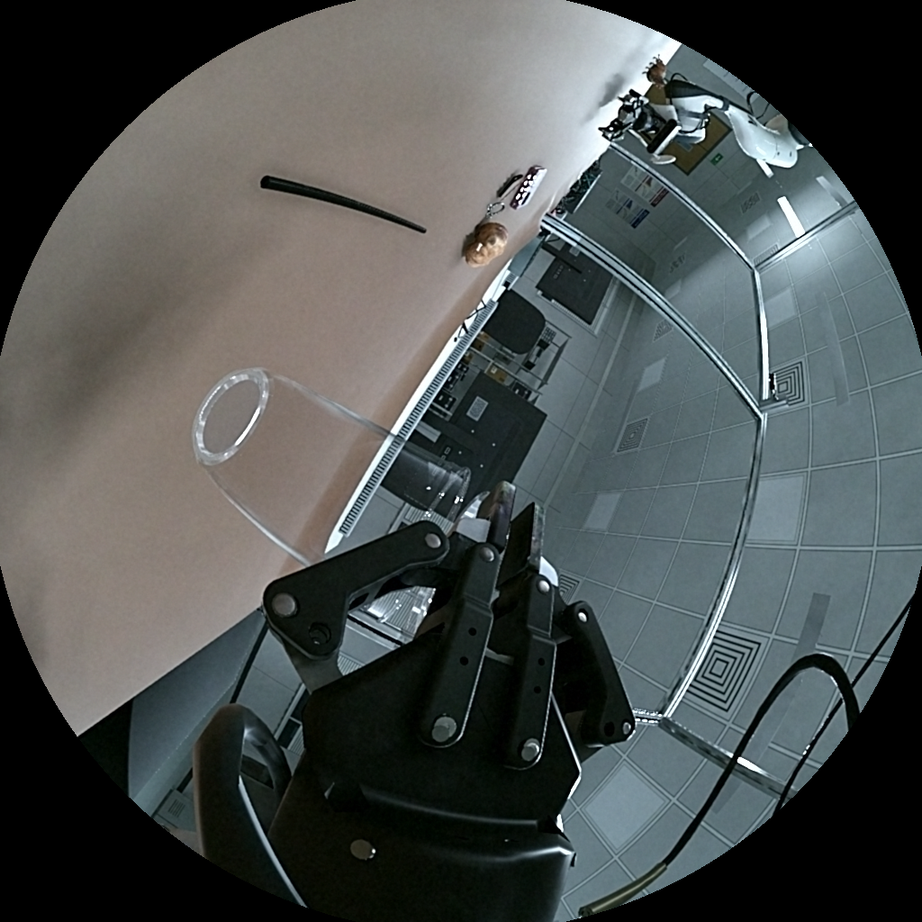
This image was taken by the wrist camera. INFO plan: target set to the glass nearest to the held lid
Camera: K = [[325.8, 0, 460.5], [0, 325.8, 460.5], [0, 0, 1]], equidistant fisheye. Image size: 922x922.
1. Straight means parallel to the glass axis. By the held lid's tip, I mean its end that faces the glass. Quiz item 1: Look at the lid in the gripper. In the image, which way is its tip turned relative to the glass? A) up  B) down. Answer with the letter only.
B
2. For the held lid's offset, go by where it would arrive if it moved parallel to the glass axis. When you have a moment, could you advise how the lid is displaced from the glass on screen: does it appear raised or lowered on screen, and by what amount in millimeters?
Lowered, 6.7 mm
